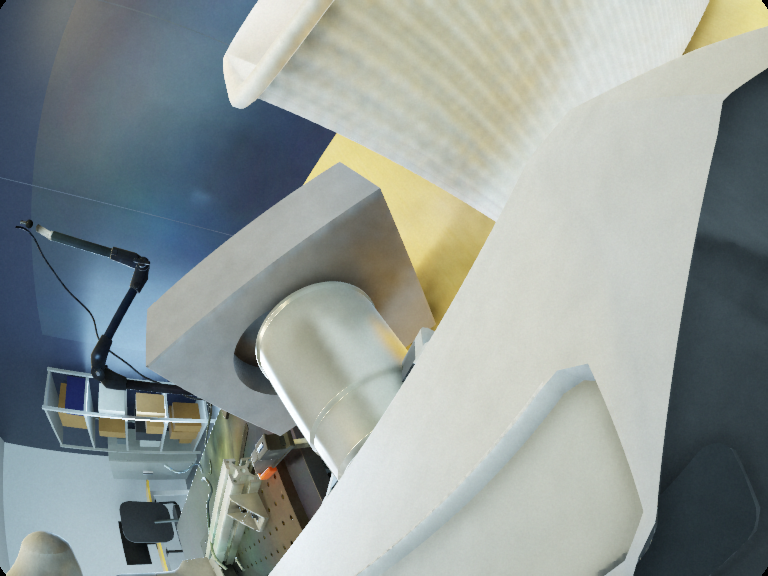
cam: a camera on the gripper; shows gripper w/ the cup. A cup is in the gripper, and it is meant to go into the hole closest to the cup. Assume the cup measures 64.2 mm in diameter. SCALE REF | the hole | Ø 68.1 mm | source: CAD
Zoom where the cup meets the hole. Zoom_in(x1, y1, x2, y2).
zoom_in(210, 110, 520, 420)
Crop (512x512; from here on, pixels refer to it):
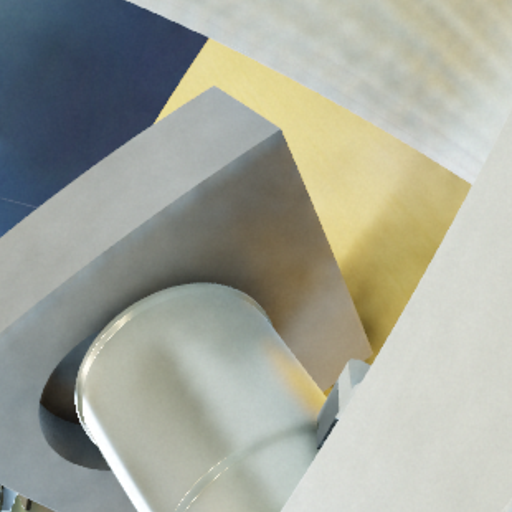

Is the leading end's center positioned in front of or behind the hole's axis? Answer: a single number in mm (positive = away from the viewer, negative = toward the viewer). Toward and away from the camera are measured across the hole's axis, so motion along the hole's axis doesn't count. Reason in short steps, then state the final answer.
Leading end at [179, 378], hole at [147, 399]
Gap along the axis ≈ 3.9 mm
Pushed straight in, it lands at [175, 370]
Its miss has a component of 13.5 px toward the viewer
Scale that way ≈ 2.16 px/mm
Offset = 13.5 / 2.16 = 6.2 mm
=> -6.2

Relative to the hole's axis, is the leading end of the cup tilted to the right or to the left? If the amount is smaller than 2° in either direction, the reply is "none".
left

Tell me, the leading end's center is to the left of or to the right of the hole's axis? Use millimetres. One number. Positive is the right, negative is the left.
11.8

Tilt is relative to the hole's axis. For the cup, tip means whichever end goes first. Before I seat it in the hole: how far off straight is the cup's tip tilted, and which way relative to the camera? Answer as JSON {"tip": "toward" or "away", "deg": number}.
{"tip": "away", "deg": 5}

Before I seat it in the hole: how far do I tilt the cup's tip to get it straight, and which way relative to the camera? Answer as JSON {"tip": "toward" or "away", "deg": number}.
{"tip": "toward", "deg": 5}
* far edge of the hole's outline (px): [178, 453]
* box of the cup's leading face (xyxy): [74, 281, 273, 458]
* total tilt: 6°
